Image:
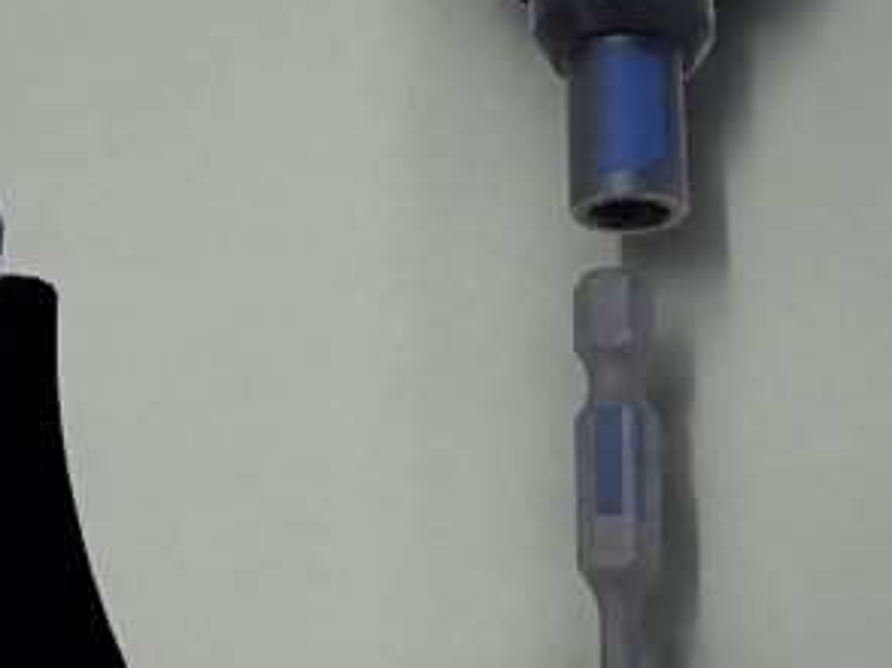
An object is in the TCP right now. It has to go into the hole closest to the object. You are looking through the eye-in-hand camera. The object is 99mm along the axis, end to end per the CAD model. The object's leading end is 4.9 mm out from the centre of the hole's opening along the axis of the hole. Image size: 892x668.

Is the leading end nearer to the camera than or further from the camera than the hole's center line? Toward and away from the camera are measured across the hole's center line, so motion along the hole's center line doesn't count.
further
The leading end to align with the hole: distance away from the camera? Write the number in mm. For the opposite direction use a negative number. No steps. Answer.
-2
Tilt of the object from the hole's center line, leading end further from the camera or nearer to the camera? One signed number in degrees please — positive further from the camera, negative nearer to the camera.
-0.7
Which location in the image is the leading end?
(612, 275)
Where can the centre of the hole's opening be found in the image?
(629, 215)
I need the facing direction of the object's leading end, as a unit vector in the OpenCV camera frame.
[-0.03, -0.98, 0.21]
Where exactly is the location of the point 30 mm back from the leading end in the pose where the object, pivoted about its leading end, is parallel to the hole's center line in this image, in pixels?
(623, 621)
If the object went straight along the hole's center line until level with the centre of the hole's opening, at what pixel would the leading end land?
(611, 222)
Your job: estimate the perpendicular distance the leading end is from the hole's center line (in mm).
2 mm
